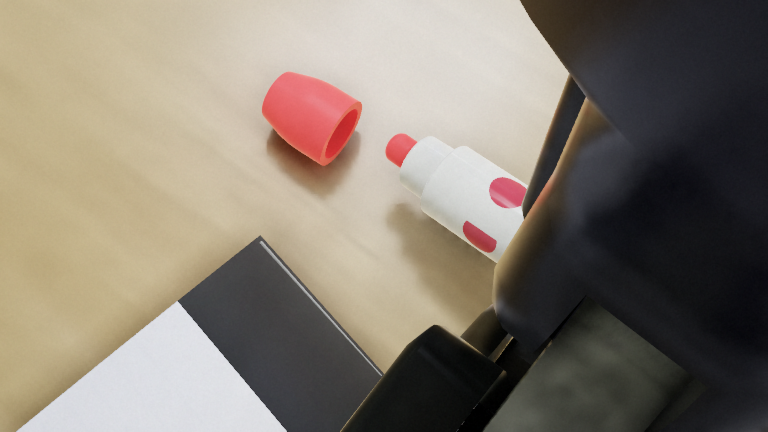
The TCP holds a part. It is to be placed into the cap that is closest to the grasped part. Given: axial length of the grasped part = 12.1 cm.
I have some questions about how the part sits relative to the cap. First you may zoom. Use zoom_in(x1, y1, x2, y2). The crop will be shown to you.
zoom_in(220, 0, 530, 310)
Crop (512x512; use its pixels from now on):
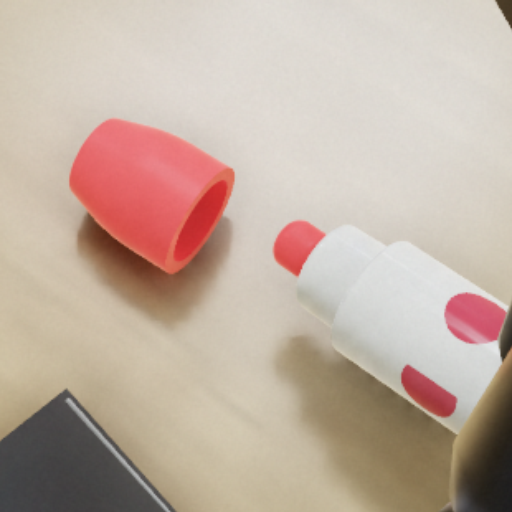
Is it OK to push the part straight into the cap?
No. Tilt the part's rear end 2° toward the top of the picture and 12° to the far side, pivoting on its leading end. Move the part 4 mm toward the bottom of the picture and 7 mm to the far side. Then slide it straight in.
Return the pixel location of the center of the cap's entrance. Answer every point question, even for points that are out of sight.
x=200, y=221
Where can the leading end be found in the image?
x=283, y=236
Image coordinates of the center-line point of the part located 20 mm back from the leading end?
x=400, y=315
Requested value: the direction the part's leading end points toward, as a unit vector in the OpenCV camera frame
[-0.75, -0.54, 0.37]
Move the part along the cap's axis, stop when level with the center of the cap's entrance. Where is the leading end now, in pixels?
x=204, y=187
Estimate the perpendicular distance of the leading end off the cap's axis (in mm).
9 mm
